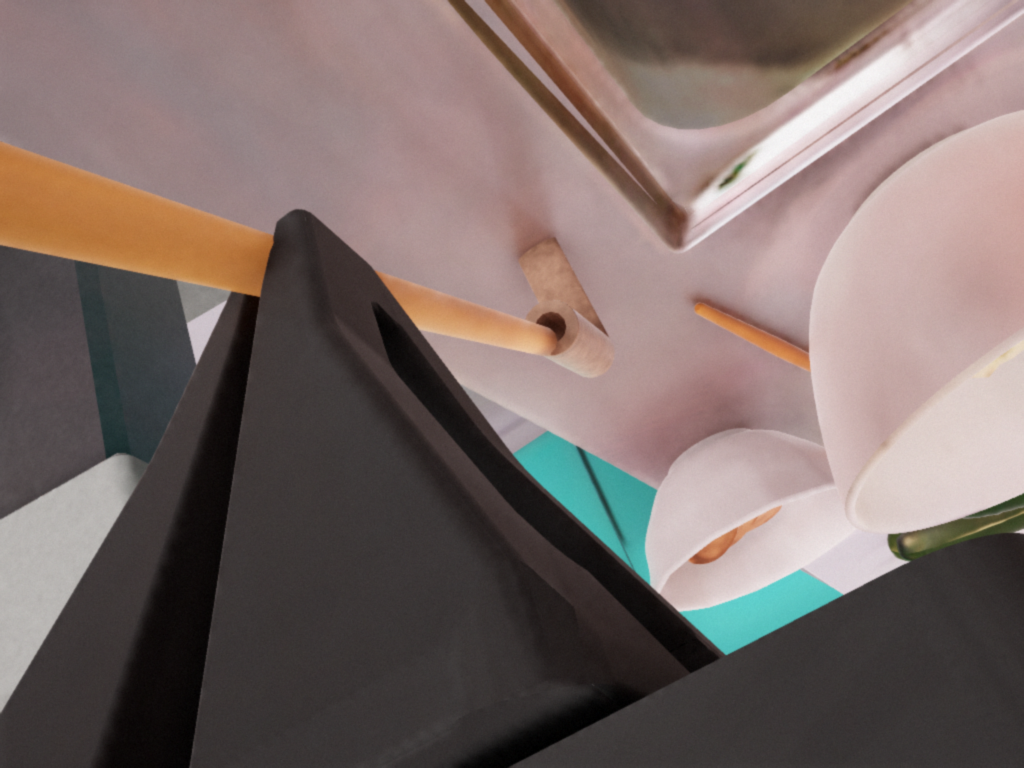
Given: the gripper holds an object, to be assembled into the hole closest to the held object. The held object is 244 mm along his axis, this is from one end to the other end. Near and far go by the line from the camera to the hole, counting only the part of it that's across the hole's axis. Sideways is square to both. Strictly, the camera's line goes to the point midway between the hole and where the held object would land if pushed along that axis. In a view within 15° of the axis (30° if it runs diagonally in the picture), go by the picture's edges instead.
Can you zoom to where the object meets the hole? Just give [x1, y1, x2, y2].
[490, 290, 600, 400]
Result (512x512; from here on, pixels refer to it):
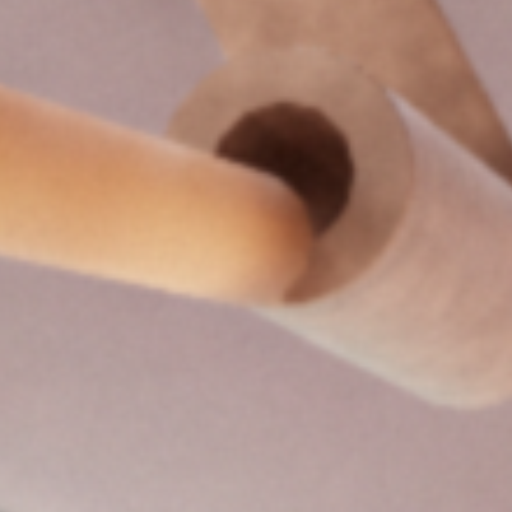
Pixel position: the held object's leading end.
[250, 239]
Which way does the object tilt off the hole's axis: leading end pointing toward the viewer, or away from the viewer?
Away
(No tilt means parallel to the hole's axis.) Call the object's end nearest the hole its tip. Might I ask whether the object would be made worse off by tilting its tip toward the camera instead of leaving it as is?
No
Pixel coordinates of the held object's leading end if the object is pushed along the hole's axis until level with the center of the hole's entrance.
[257, 243]
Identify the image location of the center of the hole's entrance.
[281, 175]
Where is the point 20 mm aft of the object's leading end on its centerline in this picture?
[150, 212]
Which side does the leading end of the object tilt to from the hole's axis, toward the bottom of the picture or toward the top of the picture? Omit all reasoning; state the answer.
Up
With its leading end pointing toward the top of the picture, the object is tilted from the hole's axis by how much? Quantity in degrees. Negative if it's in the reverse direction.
4
